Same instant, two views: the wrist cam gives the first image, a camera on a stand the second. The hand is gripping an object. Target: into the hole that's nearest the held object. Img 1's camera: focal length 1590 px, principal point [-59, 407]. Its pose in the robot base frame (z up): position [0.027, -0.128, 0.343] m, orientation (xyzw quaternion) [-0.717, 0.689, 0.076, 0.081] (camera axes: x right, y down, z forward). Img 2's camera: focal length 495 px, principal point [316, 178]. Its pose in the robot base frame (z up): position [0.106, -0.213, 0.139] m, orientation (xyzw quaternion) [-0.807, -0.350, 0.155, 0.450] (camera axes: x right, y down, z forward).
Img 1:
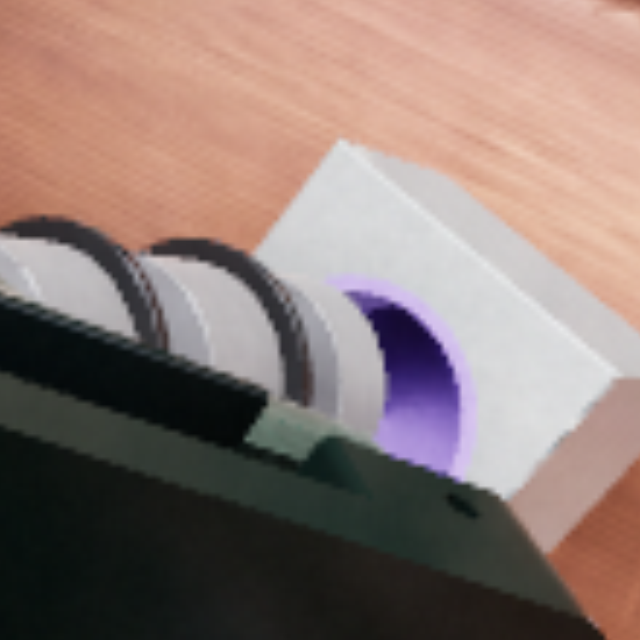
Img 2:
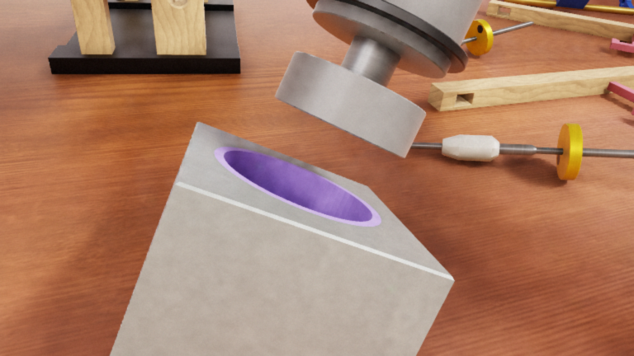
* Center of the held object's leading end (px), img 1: [283, 388]
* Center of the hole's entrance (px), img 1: [339, 416]
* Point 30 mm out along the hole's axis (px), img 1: [249, 411]
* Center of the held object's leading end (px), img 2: [339, 128]
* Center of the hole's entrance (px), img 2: [299, 183]
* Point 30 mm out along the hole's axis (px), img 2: [344, 79]
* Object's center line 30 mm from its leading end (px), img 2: [390, 20]
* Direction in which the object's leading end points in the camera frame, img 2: [-0.43, 0.90, 0.12]
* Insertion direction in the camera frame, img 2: [-0.39, 0.90, 0.19]
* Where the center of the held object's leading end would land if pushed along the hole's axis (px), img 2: [311, 190]
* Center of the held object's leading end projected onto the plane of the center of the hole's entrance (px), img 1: [336, 392]

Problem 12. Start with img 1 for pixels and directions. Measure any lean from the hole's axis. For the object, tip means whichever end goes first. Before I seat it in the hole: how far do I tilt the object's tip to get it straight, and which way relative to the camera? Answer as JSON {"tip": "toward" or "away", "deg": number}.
{"tip": "away", "deg": 4}

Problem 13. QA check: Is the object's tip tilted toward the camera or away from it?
The tip is tilted 4° toward the camera.

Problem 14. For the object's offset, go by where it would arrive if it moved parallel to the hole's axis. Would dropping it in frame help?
Yes

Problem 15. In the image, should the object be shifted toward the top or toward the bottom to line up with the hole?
Toward the bottom

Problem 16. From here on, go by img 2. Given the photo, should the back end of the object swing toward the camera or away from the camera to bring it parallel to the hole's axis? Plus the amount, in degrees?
Toward, 4 deg
